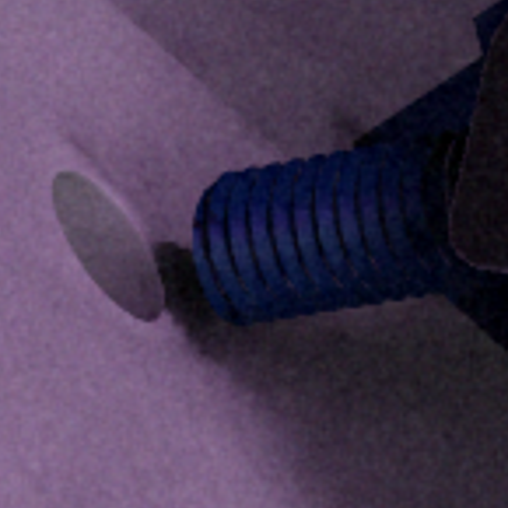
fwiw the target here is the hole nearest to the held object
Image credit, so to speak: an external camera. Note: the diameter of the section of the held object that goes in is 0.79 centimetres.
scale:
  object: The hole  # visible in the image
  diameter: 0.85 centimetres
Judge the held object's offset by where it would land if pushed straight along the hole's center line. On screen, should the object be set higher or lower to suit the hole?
higher
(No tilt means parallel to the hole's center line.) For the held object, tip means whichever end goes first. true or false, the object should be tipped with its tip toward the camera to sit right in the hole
true
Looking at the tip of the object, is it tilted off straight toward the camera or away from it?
Away
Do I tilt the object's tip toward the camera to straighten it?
Yes.
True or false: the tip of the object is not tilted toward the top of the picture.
False
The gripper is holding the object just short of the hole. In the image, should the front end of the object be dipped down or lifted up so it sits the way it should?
down
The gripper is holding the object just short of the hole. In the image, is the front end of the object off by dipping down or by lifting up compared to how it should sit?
up
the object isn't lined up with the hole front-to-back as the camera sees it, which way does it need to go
forward, toward the camera
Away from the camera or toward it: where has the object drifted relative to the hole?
Away from it
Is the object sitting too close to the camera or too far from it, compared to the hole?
Too far
